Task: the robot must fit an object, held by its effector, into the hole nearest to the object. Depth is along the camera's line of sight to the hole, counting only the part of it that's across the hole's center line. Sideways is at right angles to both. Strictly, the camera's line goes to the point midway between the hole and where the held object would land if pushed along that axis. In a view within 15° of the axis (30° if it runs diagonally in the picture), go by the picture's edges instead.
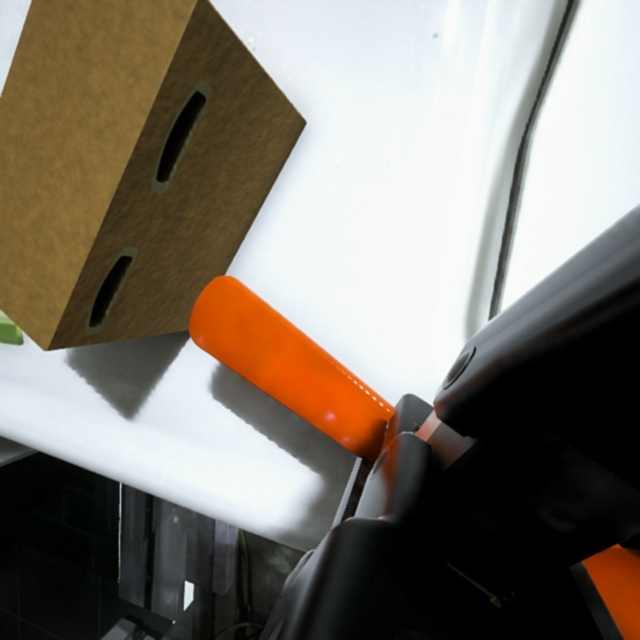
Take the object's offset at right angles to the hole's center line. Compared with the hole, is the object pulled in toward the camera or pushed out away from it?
Pushed out
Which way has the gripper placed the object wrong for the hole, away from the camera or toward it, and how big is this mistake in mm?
Away from the camera, 4.5 mm.
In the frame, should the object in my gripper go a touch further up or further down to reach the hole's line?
down
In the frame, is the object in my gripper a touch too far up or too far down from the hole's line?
up
